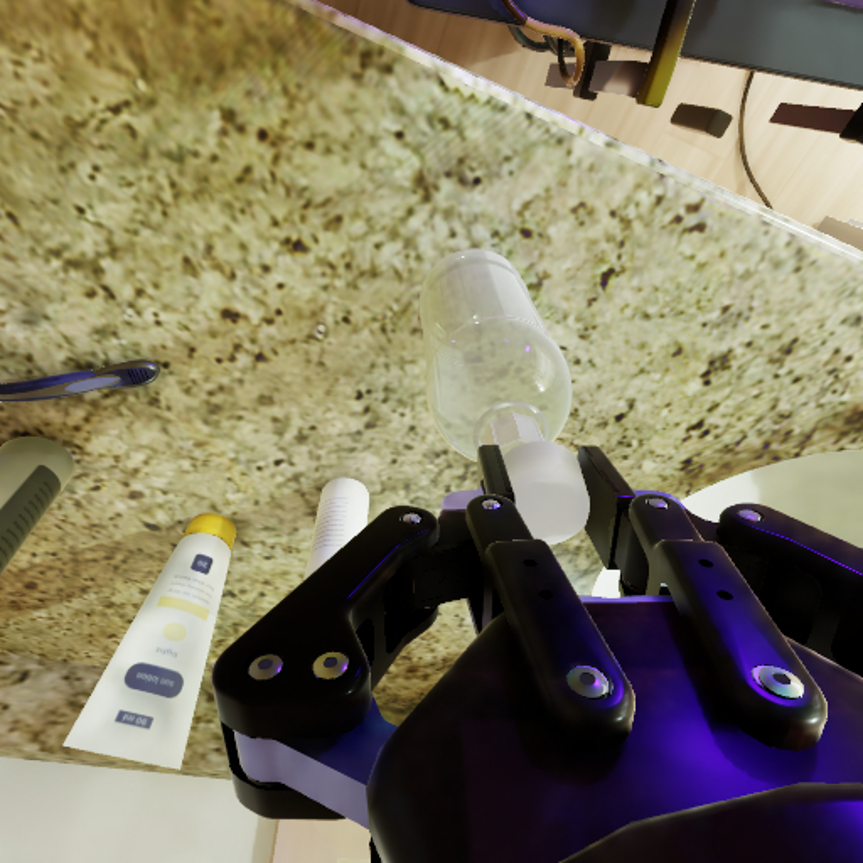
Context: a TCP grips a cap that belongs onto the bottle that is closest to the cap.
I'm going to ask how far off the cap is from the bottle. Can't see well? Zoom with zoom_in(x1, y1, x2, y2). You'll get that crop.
zoom_in(420, 350, 590, 520)
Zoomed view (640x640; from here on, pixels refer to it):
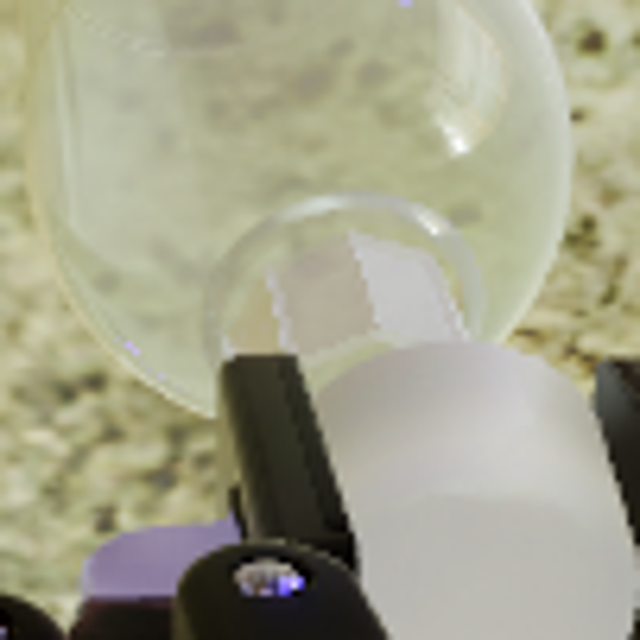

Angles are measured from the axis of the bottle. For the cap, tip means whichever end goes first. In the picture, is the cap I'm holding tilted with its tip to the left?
No

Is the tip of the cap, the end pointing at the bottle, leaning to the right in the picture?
Yes

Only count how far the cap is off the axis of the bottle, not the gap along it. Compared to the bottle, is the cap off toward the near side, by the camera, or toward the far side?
Toward the near side, 2.1 mm.

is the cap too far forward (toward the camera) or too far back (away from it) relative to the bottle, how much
too far forward, 2.1 mm
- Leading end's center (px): (438, 468)
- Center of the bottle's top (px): (375, 429)
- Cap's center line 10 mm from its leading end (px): (455, 547)
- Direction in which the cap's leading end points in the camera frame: [0.02, -0.58, 0.81]
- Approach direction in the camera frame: [-0.05, -0.57, 0.82]
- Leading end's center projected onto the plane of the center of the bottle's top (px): (415, 398)
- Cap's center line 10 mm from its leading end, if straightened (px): (464, 546)
